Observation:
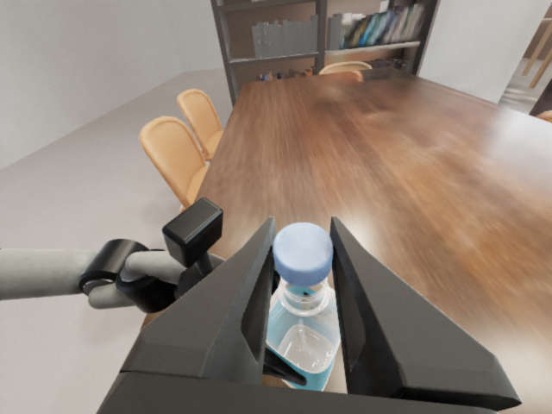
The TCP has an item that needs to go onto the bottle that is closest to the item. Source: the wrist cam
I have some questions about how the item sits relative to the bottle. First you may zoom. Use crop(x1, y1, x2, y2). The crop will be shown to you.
crop(230, 210, 340, 320)
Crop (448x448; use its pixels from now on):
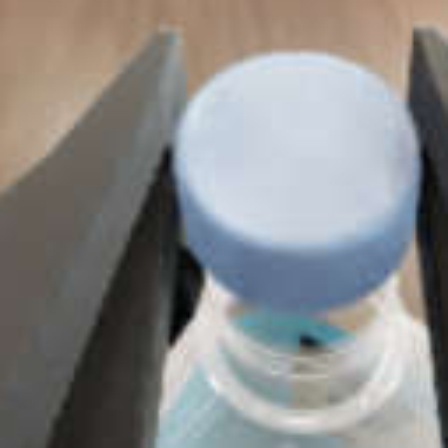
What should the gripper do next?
Swing the item's back end 5 degrees away from the viewer, pivoting on its bottom. Shift the item 2 mm toward the viewer. Then guide it straight on.
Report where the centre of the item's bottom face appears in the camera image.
(296, 207)
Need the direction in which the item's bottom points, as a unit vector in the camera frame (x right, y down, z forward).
[0.10, 0.70, 0.71]
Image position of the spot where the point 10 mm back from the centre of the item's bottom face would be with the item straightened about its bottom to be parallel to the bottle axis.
(296, 160)
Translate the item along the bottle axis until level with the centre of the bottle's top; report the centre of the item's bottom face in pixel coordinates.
(297, 250)
